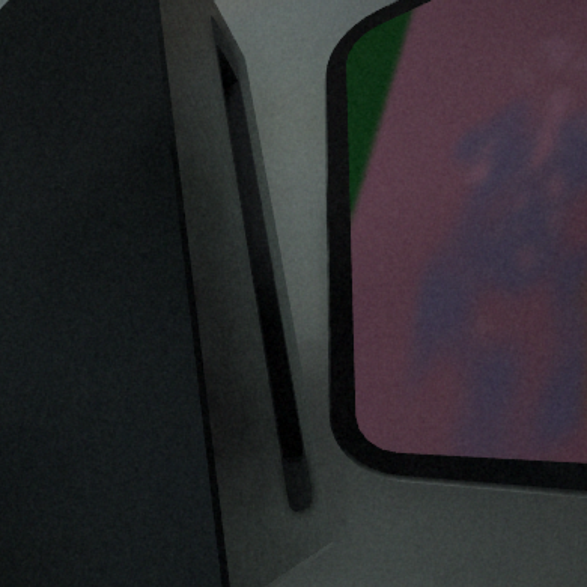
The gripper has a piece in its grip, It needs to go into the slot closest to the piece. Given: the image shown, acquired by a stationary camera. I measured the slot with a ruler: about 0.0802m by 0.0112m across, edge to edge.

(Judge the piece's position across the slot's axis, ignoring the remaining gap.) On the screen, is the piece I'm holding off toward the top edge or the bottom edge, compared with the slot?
bottom
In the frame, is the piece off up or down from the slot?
down
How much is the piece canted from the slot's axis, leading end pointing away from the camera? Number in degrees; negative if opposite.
4.8
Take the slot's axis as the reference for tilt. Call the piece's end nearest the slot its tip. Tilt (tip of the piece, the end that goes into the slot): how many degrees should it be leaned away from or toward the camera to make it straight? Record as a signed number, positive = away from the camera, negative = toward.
-4.8°
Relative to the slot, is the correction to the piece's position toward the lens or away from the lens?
Toward the lens
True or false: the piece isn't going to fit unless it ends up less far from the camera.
True
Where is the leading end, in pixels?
x=330, y=241
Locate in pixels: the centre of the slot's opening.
x=257, y=235
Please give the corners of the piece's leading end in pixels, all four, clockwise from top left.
x=321, y=51, x=334, y=88, x=341, y=450, x=326, y=447
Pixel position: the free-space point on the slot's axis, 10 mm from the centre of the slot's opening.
x=315, y=212
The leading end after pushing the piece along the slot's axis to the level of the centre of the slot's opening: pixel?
x=270, y=262
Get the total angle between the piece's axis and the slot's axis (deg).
8.9°
